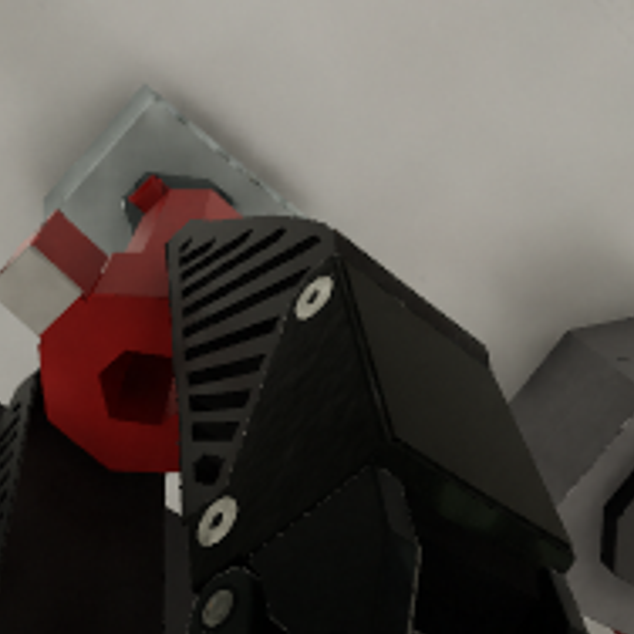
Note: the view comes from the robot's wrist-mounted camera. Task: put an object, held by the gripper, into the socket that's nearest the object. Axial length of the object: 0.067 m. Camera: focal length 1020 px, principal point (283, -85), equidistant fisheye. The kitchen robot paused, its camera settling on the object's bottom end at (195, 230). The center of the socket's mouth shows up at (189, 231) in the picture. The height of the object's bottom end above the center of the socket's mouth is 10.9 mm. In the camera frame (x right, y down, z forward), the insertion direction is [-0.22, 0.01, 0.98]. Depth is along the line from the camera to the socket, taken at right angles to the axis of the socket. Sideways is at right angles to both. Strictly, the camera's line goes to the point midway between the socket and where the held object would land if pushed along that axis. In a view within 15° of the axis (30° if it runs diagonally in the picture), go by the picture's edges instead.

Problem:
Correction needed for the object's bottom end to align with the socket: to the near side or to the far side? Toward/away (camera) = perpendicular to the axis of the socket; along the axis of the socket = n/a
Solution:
far side

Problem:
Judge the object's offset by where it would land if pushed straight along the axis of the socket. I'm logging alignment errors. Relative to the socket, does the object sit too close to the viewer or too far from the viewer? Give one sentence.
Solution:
It sits too close to the viewer.

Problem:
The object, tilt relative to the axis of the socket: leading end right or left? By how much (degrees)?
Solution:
right, 14.7 degrees

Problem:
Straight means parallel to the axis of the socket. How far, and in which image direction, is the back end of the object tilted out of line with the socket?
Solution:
14.7° to the left
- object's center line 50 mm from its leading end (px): (159, 338)
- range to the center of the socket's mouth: 22.3 cm
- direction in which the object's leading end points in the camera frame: [0.03, -0.05, 1.00]
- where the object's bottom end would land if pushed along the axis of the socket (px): (188, 216)
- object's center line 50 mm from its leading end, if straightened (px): (239, 320)
